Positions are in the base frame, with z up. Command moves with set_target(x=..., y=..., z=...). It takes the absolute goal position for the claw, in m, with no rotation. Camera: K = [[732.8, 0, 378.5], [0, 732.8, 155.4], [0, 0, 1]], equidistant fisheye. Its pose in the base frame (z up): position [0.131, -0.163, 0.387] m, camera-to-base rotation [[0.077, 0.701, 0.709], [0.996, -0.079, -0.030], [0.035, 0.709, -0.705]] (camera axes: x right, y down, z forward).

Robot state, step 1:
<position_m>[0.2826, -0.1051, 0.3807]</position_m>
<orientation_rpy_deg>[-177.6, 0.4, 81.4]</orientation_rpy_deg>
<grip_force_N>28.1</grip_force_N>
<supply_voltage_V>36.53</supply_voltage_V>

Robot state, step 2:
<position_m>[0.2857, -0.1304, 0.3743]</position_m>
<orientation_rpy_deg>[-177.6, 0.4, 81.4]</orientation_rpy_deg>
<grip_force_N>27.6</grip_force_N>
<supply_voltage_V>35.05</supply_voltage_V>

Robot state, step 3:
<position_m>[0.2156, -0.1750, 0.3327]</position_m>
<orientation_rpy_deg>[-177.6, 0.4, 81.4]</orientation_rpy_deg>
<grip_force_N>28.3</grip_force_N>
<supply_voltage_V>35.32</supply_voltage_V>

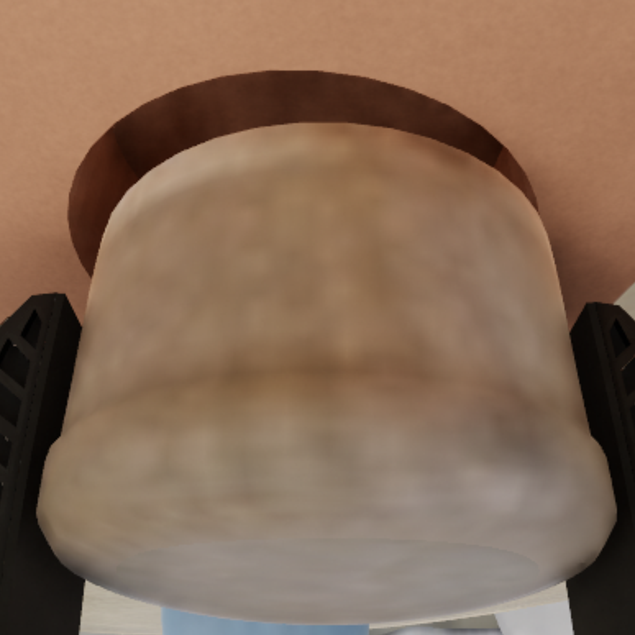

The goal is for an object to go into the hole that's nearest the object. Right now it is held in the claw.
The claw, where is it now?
[0.2156, -0.1750, 0.3327]
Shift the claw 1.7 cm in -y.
set_target(x=0.2156, y=-0.1920, z=0.3327)
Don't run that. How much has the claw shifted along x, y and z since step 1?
[-0.0670, -0.0699, -0.0480]
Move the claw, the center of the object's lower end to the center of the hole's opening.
set_target(x=0.2114, y=-0.1778, z=0.3306)
